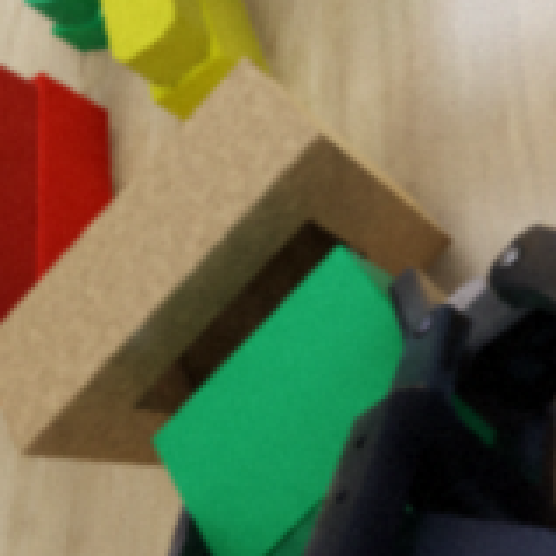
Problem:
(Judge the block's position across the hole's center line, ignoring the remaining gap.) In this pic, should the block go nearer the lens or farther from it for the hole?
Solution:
Farther
